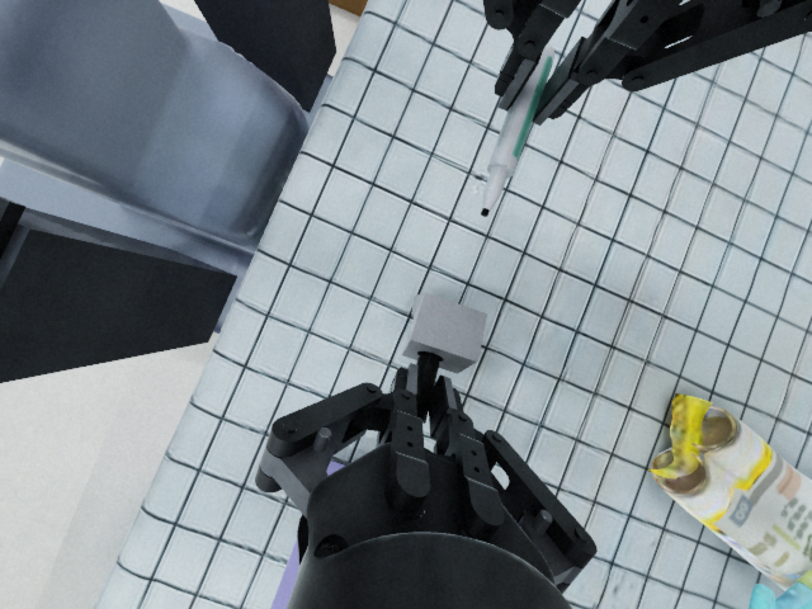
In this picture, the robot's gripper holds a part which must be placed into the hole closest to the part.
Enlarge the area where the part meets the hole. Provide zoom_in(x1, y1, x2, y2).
zoom_in(370, 310, 500, 440)
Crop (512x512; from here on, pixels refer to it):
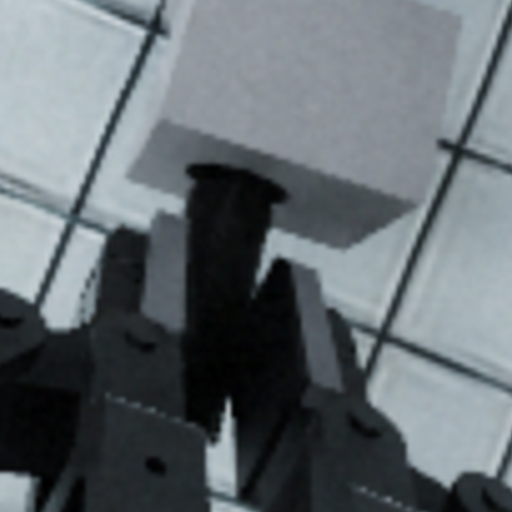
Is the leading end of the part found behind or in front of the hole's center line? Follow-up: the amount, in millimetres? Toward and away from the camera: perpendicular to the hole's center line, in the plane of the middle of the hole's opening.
Unclear from this view: probably between 2.0 mm behind and 15.0 mm behind. I'd look again from closer, or from another side.
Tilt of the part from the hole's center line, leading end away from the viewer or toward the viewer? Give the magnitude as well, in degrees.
Away, 12°
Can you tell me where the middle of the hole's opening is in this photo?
(237, 184)
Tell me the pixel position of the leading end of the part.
(230, 203)
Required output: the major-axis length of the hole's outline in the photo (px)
108 px
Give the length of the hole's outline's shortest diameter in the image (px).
30 px
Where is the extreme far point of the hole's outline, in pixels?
(233, 198)
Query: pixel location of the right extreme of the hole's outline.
(289, 198)
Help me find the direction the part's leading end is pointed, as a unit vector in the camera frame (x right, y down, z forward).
[0.27, -0.76, 0.60]
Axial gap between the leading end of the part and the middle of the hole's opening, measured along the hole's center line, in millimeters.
1.9 mm
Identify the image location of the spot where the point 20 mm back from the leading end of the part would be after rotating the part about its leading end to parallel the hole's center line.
(201, 311)
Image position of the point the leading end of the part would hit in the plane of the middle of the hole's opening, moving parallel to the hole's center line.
(233, 193)
